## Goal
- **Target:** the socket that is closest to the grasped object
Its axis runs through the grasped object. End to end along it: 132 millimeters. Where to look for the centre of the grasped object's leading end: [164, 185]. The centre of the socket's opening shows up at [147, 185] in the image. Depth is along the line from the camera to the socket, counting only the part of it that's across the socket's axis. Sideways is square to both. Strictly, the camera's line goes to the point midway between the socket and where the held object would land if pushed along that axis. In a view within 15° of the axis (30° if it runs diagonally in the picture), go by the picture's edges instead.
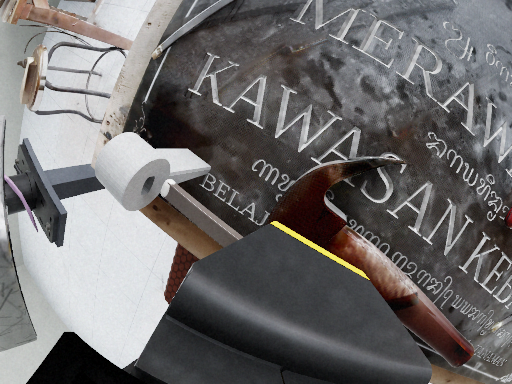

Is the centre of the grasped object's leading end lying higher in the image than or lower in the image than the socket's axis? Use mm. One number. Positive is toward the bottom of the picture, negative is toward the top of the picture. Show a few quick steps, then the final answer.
Leading end at [164, 185], socket at [147, 185]
Gap along the axis ≈ 8.5 mm
Pushed straight in, it lands at [153, 175]
Its miss has a component of 11.2 px toward the top of the picture
Scale that way ≈ 2.03 px/mm
Offset = 11.2 / 2.03 = 5.5 mm
Final answer: -5.5

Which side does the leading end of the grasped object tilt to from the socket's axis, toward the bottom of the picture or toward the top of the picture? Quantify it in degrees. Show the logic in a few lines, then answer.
Leading end at [164, 185]
30 mm back along its center line: [212, 225]
If it were straight, that would be at [212, 226]
The difference has a component of 0.2 px toward the top of the picture
At about 2.27 px/mm, that's 0.2 / 2.27 = 0.1 mm
Its tail end leans asin(0.1 / 30) = 0° that way
Final answer: 0 degrees
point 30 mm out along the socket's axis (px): [191, 224]
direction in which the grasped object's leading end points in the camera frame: [-0.80, -0.58, 0.16]
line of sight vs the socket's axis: 61 degrees
